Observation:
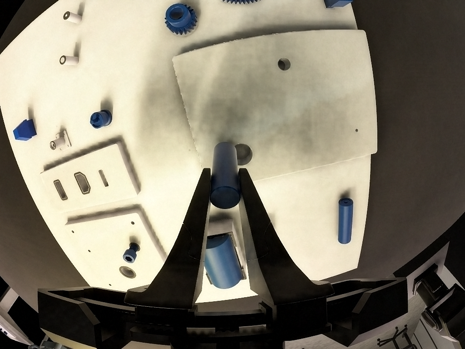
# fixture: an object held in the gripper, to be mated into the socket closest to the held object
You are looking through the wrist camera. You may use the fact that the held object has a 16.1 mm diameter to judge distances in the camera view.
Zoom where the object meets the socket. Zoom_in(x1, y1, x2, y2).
zoom_in(170, 130, 270, 230)
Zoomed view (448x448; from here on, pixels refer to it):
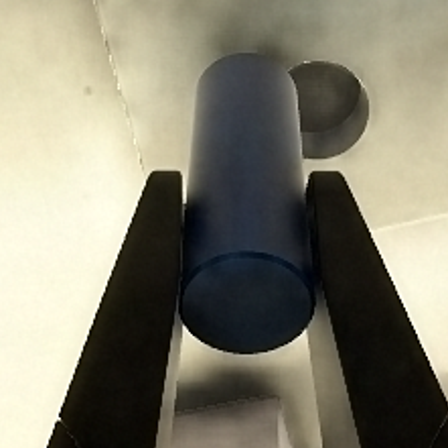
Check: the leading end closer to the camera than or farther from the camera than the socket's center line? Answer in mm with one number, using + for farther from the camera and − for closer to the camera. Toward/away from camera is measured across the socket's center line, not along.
-5.0
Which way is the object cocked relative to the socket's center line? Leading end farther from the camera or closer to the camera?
Closer
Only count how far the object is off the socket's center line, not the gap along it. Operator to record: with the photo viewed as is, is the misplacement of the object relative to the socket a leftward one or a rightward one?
Leftward
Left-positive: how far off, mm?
11.5 mm
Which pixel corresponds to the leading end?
(245,96)
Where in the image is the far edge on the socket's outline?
(321,159)
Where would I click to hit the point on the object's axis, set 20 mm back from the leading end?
(245,167)
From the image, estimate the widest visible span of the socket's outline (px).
102
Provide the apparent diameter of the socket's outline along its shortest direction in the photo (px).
97
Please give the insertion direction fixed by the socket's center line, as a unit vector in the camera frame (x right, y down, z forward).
[-0.02, -0.39, 0.92]
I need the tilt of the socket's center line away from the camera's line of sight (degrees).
18
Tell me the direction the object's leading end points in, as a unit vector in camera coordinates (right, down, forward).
[-0.03, -0.58, 0.81]
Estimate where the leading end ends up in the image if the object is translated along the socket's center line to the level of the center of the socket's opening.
(246,87)
